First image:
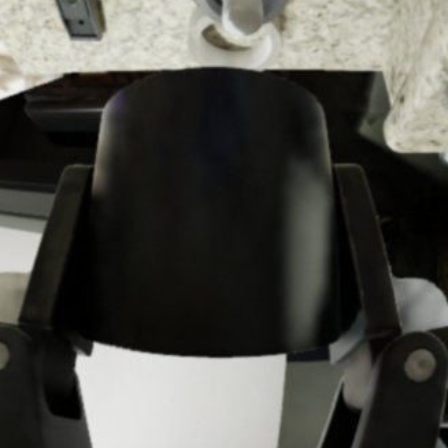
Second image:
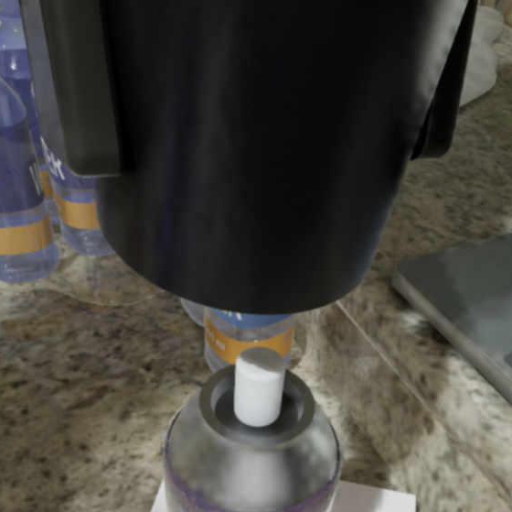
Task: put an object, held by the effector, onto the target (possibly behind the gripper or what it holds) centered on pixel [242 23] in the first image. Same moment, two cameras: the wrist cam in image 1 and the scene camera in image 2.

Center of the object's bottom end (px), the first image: (213, 130)
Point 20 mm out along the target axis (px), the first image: (242, 75)
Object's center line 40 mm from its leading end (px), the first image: (210, 309)
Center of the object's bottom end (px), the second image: (241, 219)
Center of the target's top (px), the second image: (261, 360)
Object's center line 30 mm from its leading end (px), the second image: (268, 35)
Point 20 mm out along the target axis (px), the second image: (267, 288)
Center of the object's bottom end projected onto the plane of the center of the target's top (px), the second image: (235, 366)
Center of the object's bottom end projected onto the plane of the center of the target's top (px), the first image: (219, 23)
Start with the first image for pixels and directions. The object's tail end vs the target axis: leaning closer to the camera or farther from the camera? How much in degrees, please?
Farther, 6 degrees
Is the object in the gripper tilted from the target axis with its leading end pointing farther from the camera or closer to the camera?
Closer
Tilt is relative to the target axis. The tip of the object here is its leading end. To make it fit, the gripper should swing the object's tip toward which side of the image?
Right
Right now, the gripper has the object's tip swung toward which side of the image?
Left
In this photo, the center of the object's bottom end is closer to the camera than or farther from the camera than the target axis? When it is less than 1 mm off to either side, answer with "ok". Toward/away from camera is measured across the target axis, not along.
ok
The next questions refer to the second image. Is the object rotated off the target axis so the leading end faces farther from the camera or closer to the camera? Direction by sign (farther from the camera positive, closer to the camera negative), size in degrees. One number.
4
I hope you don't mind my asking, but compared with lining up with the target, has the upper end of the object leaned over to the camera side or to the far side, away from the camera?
Camera side
